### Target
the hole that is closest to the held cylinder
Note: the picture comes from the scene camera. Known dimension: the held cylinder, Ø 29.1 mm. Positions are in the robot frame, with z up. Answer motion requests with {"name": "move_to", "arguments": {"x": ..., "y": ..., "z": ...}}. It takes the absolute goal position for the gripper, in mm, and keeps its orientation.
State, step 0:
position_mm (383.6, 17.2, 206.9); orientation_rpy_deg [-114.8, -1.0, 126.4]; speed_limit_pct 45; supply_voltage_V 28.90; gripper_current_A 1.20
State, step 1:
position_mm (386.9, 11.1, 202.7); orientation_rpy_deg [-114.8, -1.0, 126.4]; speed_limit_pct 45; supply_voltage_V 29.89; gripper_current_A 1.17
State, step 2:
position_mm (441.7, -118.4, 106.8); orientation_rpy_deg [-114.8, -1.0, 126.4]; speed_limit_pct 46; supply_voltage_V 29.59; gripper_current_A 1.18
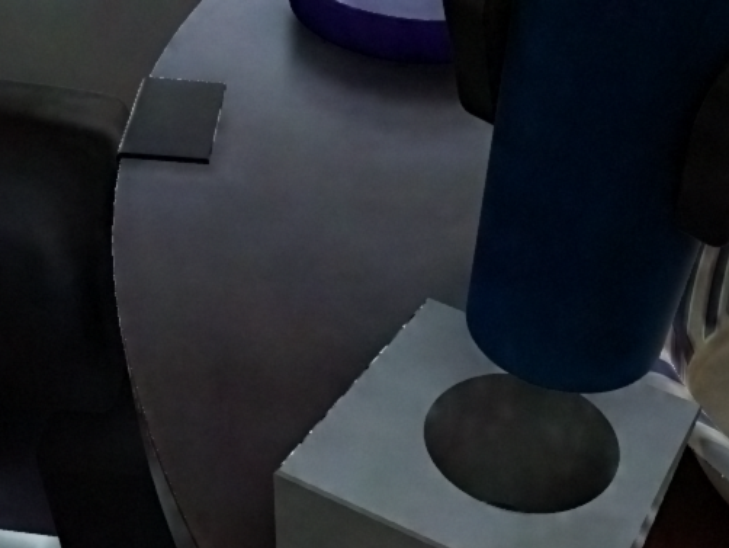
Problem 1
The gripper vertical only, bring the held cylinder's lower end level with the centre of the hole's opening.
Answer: {"name": "move_to", "arguments": {"x": 441.7, "y": -118.4, "z": 85.1}}

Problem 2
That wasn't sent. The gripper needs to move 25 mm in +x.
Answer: {"name": "move_to", "arguments": {"x": 466.7, "y": -118.4, "z": 106.8}}

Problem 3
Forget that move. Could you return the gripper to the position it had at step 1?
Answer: {"name": "move_to", "arguments": {"x": 386.9, "y": 11.1, "z": 202.7}}
